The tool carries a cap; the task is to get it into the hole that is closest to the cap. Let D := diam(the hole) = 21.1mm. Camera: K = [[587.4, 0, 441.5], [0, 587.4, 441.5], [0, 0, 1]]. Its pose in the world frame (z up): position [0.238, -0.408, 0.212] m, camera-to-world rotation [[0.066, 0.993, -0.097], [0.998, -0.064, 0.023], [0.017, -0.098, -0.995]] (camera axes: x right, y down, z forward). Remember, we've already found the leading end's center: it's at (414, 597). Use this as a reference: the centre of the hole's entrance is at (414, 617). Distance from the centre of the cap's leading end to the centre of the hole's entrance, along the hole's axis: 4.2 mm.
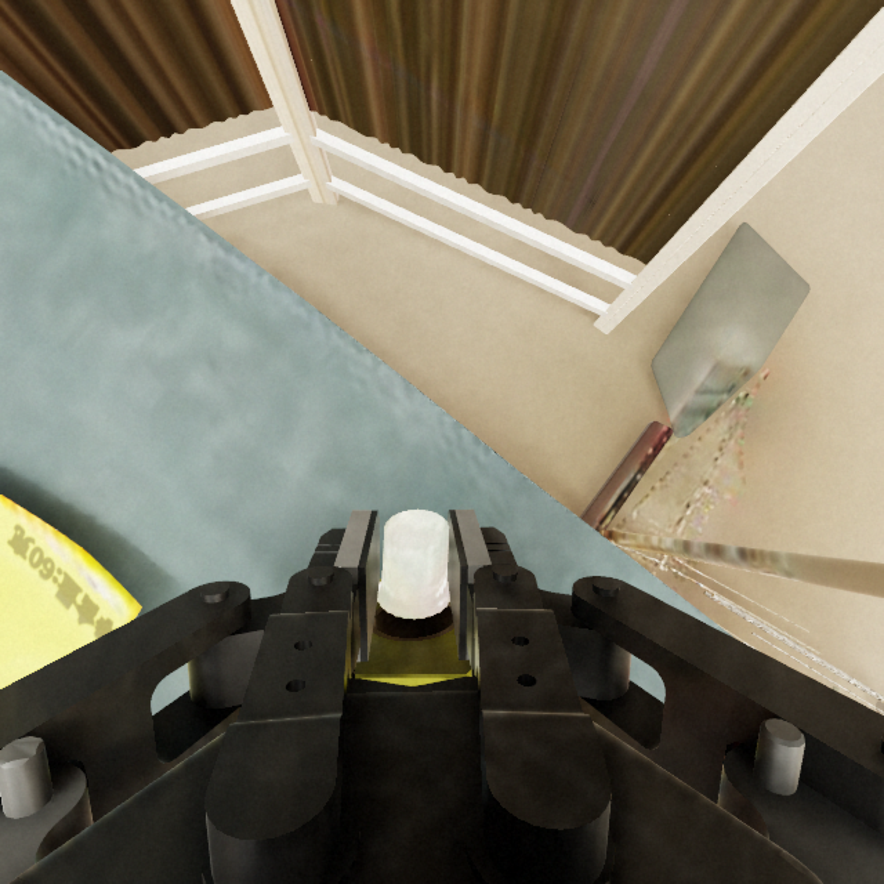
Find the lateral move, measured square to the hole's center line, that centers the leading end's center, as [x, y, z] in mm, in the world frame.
[0.8, 0.0, 3.0]

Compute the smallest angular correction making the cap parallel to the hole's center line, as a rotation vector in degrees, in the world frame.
[1, -11, 4]

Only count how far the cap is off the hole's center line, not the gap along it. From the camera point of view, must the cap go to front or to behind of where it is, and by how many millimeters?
To front, 3.1 mm

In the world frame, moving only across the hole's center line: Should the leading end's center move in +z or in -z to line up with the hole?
+z

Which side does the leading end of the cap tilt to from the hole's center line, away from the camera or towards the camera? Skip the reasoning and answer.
Away

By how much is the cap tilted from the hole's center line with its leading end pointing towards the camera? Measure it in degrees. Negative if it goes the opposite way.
-11

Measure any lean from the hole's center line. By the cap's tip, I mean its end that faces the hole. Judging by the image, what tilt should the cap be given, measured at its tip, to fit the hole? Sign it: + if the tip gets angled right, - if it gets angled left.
4°

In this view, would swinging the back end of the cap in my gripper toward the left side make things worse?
No

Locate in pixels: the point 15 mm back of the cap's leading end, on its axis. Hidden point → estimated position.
(414, 548)

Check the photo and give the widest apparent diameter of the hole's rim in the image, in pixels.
82

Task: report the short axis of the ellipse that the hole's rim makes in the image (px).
37

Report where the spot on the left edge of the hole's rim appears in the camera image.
(373, 621)

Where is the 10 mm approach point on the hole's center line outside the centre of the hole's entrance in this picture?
(412, 582)

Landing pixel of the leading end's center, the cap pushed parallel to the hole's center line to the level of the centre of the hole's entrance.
(415, 612)
